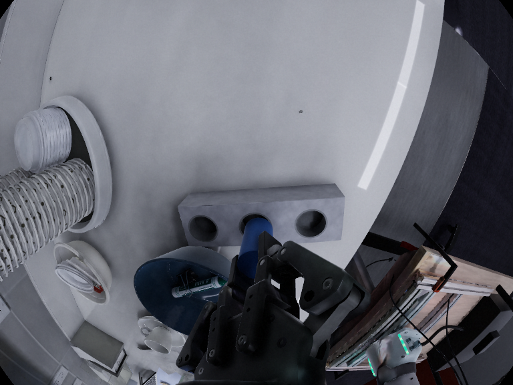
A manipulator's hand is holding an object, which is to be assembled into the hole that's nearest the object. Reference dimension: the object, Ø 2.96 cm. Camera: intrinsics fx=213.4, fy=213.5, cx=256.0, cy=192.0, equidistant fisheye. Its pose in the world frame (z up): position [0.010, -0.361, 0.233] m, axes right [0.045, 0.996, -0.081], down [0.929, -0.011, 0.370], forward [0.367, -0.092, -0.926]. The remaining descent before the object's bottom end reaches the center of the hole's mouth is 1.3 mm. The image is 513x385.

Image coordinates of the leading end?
[258, 230]
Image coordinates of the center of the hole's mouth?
[255, 227]
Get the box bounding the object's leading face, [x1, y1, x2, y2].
[244, 217, 272, 241]
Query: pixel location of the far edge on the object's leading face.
[257, 241]
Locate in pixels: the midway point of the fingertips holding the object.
[256, 251]
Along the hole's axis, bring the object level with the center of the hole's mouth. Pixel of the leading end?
[258, 229]
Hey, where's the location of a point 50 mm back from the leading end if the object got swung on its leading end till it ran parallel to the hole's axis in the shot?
[254, 260]
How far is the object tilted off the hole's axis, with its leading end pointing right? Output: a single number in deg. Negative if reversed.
-1
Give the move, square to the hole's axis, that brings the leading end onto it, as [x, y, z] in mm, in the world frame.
[-2.4, -3.6, 0.0]
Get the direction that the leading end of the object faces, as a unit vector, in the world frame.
[0.05, -0.03, -1.00]
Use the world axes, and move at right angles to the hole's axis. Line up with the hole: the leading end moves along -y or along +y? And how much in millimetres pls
-y, 3.6 mm
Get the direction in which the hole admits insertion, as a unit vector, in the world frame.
[0.00, 0.00, -1.00]
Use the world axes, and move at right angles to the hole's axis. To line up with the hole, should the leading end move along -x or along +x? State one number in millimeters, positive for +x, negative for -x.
-2.4
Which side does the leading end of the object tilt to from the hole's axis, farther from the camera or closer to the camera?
Farther
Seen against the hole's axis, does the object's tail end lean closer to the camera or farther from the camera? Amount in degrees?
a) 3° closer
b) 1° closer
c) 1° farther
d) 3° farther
a
